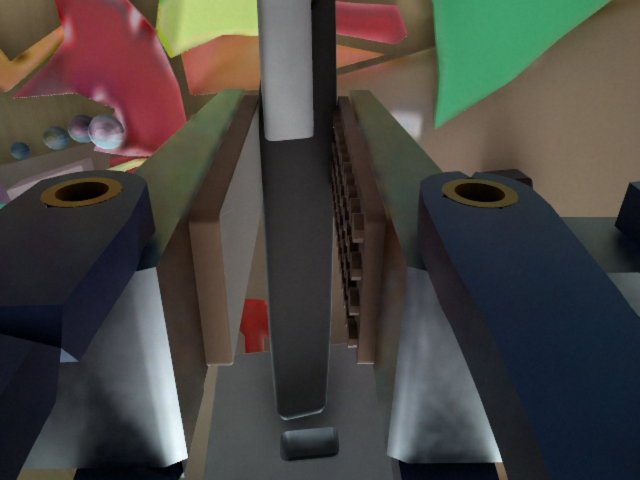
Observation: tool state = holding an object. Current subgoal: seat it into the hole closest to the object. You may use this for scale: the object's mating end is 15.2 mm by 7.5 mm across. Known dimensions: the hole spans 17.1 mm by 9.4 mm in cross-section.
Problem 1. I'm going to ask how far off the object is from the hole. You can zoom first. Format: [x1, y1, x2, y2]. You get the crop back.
[160, 250, 390, 480]
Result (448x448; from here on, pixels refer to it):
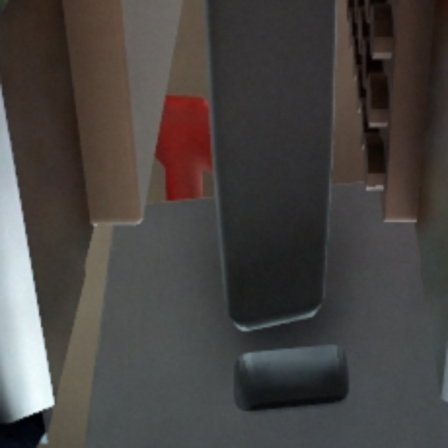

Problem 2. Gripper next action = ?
Tilt the object's tail end 5.4 degrees left, pivoting on its leading end. Turn it 10.5 degrees clockwise, as seen from its tail end. Shift the object 10.5 mm closer to the camera. Then push it straight in.

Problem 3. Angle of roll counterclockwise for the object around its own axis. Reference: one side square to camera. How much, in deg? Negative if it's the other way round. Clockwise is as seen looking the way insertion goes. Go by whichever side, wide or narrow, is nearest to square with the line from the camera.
+11.3

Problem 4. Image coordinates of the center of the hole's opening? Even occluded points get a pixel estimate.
[290, 377]

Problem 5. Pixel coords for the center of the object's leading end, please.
[274, 307]

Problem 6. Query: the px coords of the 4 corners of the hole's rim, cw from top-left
[233, 354], [345, 343], [351, 401], [233, 413]

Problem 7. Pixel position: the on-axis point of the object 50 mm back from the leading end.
[270, 73]

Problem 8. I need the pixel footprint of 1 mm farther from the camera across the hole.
6.2

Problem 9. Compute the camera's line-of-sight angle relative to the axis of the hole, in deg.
31.0 degrees

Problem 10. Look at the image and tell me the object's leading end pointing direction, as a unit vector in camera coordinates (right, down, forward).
[-0.02, 0.79, 0.62]

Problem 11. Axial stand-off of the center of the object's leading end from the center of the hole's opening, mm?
2.7 mm

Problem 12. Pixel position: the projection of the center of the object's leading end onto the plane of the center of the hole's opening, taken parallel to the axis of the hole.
[276, 317]

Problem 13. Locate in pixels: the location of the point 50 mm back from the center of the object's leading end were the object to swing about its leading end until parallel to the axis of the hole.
[231, 70]
